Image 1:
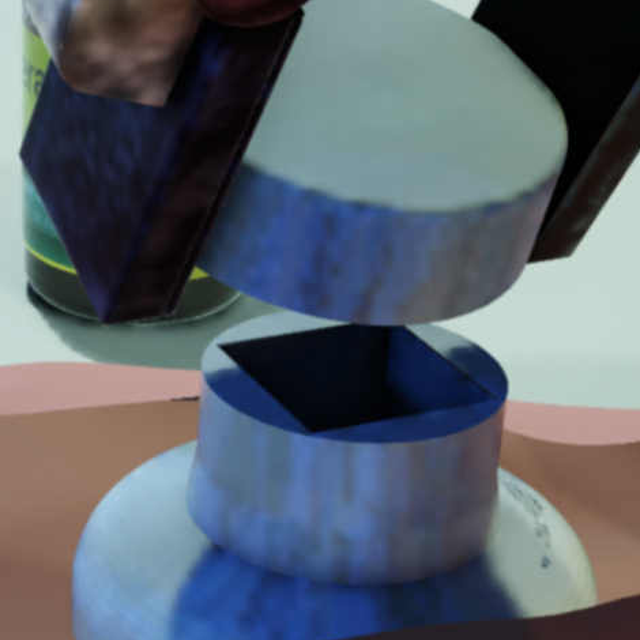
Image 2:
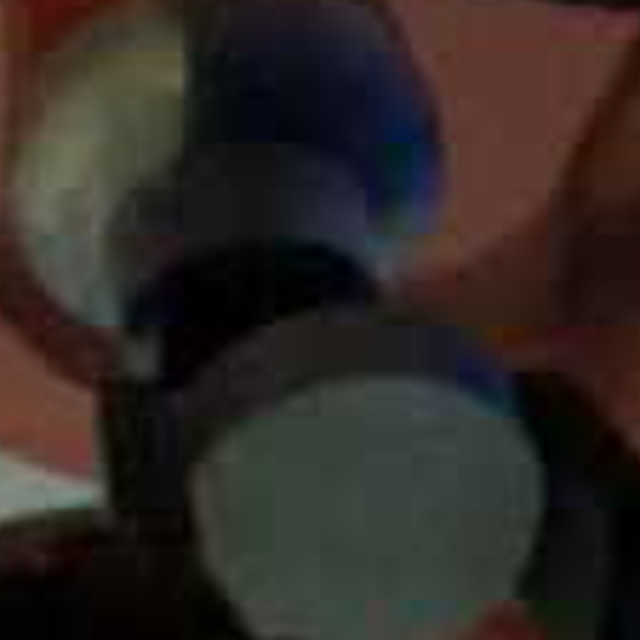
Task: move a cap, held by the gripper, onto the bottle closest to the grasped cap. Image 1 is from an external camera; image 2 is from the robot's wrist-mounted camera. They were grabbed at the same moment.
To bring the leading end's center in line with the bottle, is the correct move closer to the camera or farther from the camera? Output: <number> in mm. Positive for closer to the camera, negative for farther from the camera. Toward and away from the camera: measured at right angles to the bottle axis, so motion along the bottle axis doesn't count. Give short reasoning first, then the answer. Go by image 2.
Image 2: leading end at (338, 462), bottle at (253, 333)
Image 1: leading end at (328, 192), bottle at (354, 371)
Let g be the gap along the axis, d the offset away from image 2's camera, and s the offset to the right in image 2
s ≈ 6.5 mm
In image 2 it looks 15.2 mm out along the axis: 0.75 g + 0.66 d - 0.02 s = 15.2
In image 1 it looks -3.9 mm across the axis (right is positive): -0.75 d - 0.67 s = -3.9
Solving: g = 21.0 mm, d = -0.6 mm
So: -0.6
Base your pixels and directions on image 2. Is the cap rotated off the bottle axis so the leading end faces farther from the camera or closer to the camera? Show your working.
If it were straight, the cap would be seen about 54° from end-on
It's seen about 39° from end-on
Its tail end leans 54 - 39 = 15° closer to the camera, so its leading end points farther from the camera
So: Farther
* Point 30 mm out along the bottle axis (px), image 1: (380, 81)
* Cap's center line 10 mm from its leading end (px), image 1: (354, 101)
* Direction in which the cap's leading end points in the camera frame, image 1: [-0.22, 0.71, 0.67]
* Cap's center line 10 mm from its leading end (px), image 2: (355, 522)
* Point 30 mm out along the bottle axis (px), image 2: (291, 549)
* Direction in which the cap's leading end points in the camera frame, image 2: [0.01, -0.48, 0.88]
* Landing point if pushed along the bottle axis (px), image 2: (308, 319)
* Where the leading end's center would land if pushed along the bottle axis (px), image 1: (313, 390)
